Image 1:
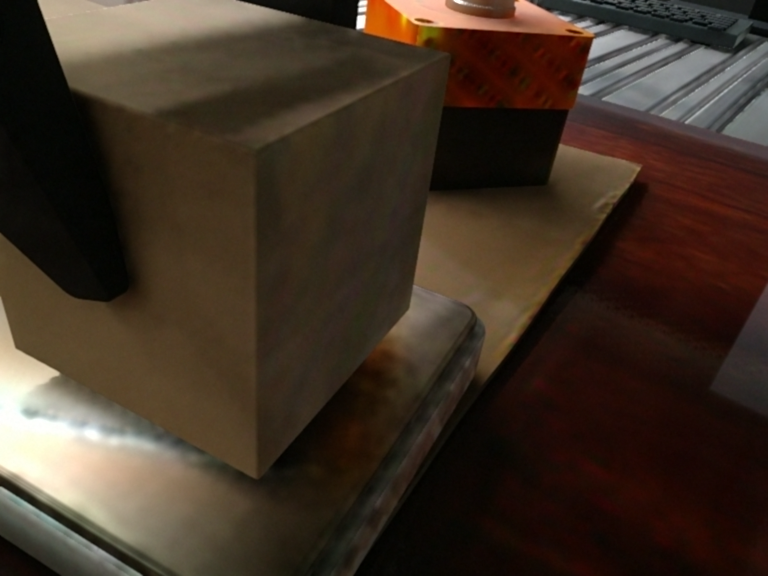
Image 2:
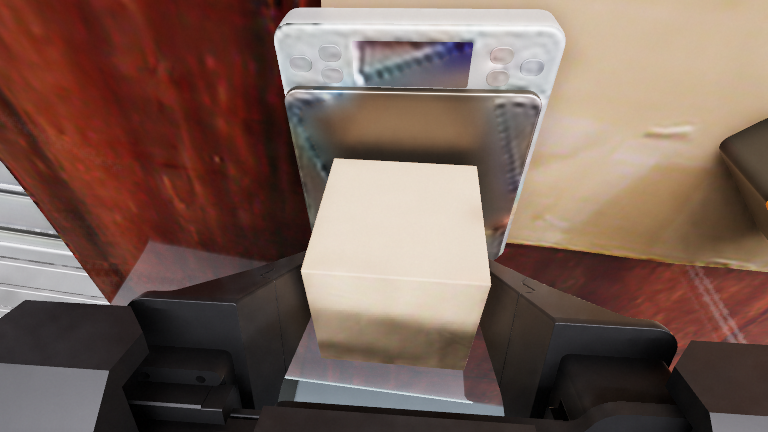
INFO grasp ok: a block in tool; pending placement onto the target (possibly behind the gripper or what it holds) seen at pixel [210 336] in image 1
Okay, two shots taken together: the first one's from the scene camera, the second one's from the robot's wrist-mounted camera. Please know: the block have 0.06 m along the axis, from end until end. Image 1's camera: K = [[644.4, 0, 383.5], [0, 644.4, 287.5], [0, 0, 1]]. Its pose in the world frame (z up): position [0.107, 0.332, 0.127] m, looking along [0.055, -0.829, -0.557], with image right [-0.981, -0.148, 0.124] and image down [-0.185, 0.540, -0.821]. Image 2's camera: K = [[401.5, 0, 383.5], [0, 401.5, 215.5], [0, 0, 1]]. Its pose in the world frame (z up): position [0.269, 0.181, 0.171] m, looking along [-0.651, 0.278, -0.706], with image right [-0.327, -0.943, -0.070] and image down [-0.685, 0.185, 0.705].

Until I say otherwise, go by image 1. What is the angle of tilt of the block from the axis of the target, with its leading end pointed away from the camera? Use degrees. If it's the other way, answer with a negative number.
1
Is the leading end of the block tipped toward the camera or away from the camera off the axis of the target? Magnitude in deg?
Away, 1°
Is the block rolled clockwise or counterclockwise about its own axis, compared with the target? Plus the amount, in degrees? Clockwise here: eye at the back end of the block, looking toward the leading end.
Clockwise, 1°
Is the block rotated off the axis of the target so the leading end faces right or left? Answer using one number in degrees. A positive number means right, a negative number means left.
1
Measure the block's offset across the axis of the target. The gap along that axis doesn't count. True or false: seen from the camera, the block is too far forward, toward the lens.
True
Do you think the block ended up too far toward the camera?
Yes
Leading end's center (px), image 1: (229, 327)
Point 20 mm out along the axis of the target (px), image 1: (208, 263)
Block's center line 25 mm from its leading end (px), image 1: (226, 228)
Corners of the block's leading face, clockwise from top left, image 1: (13, 349), (212, 230), (410, 309), (258, 482)
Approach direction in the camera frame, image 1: [-0.12, 0.82, 0.56]
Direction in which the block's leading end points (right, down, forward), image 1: [-0.11, 0.81, 0.57]
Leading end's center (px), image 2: (402, 213)
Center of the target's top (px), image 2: (407, 191)
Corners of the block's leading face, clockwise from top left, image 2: (333, 157), (477, 165), (458, 258), (343, 250)
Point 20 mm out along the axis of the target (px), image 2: (406, 222)
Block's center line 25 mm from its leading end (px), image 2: (399, 254)
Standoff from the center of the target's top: 7.2 mm
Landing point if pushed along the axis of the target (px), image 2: (402, 202)
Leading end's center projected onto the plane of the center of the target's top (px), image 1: (230, 352)
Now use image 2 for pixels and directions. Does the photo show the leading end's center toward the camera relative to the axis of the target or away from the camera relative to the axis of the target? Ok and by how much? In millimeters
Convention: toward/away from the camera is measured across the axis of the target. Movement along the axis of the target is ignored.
Away, 7.1 mm
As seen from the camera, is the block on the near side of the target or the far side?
far
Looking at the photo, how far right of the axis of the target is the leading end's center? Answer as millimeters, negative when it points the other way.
-2.0
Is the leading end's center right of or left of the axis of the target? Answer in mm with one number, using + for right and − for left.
-2.0
